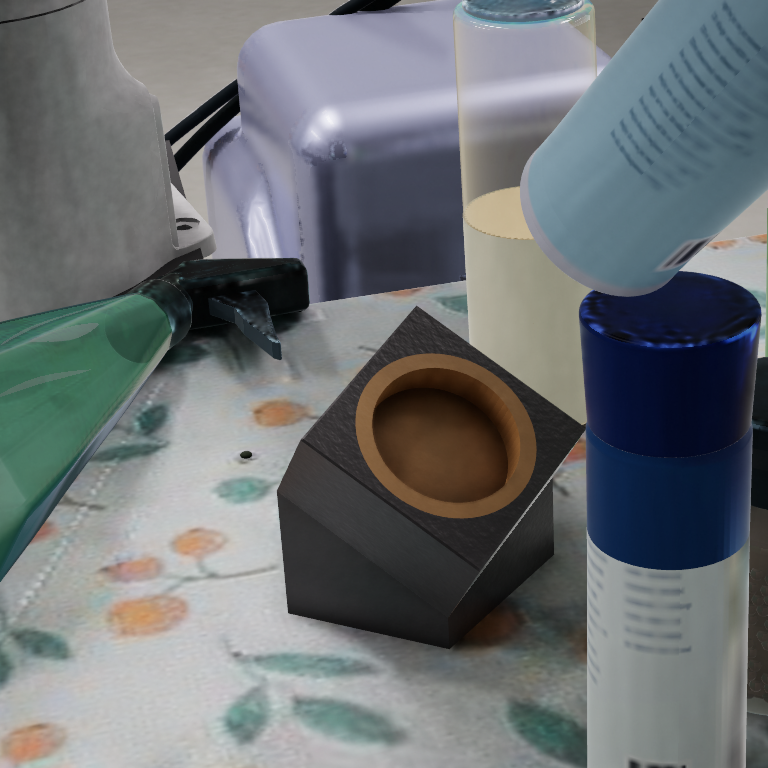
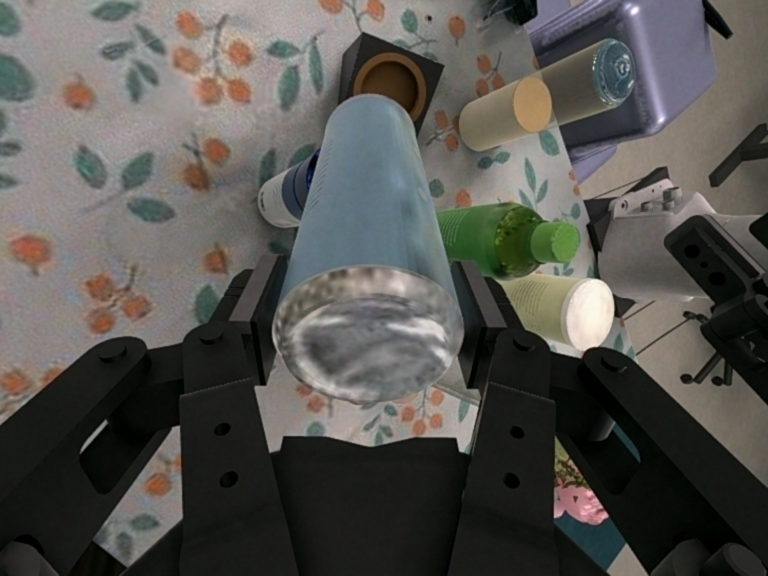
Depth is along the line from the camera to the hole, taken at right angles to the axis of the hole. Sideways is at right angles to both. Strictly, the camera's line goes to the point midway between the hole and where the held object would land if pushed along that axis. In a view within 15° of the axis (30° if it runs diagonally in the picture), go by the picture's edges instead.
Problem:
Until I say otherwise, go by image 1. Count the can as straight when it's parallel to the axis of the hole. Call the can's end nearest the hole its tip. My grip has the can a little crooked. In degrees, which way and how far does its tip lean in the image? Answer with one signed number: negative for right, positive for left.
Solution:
8°

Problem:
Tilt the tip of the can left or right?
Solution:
Right

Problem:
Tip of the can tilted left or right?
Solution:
Left

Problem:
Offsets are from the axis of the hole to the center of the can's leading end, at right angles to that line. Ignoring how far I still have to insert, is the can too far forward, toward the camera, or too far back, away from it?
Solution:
It's too far forward.

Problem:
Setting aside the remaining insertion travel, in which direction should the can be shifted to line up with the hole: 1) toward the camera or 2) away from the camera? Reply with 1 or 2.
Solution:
2

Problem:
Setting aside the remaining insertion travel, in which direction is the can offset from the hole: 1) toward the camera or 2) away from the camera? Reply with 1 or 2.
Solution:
1
